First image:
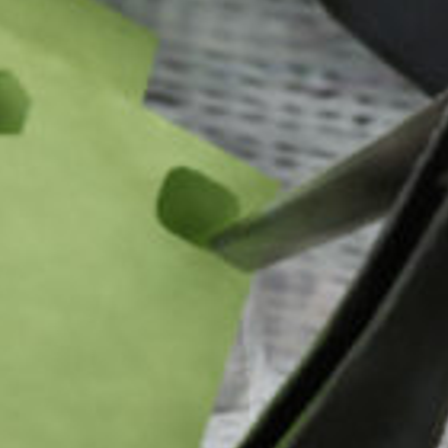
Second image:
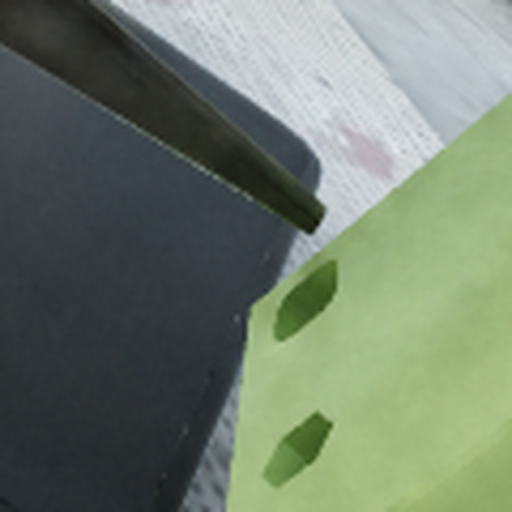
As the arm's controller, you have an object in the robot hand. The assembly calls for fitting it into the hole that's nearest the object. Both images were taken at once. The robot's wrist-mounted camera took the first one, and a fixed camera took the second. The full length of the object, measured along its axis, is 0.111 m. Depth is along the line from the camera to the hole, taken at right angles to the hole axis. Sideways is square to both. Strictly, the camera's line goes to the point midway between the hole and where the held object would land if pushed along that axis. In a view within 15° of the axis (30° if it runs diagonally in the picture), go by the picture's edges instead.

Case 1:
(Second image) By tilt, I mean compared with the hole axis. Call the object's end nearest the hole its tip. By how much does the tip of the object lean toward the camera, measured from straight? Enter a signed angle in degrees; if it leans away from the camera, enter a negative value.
12°
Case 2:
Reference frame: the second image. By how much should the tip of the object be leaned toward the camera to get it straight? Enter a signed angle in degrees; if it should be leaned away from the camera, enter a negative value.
-12°
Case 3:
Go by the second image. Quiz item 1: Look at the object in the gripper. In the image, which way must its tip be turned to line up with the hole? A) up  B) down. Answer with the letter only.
B
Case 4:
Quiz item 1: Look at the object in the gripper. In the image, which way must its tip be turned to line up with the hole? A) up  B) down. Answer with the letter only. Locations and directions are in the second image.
B
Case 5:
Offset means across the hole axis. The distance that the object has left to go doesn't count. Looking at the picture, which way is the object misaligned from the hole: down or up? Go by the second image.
Up
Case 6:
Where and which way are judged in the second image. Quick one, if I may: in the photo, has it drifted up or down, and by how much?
Up, 5 mm
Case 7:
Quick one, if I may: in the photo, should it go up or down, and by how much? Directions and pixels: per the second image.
Down, 5 mm
